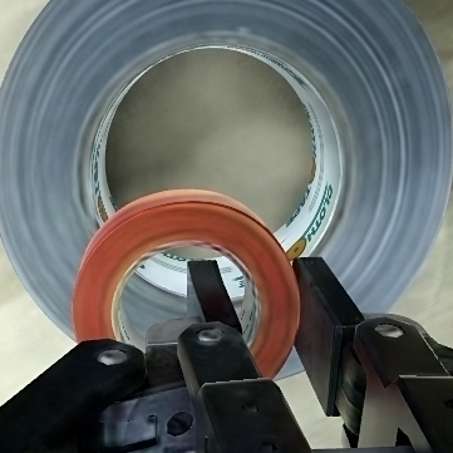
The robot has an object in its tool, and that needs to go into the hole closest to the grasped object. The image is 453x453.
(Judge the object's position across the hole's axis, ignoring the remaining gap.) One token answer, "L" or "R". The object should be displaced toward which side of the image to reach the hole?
R
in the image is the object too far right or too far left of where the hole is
too far left
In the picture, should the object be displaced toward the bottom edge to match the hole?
No
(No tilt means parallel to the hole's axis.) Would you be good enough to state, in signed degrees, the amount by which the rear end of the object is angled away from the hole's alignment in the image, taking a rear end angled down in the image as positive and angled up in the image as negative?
-4°
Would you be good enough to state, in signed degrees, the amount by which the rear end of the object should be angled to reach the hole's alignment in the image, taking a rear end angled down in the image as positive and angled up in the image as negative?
+4°
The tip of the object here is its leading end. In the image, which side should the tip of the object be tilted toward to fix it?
Right
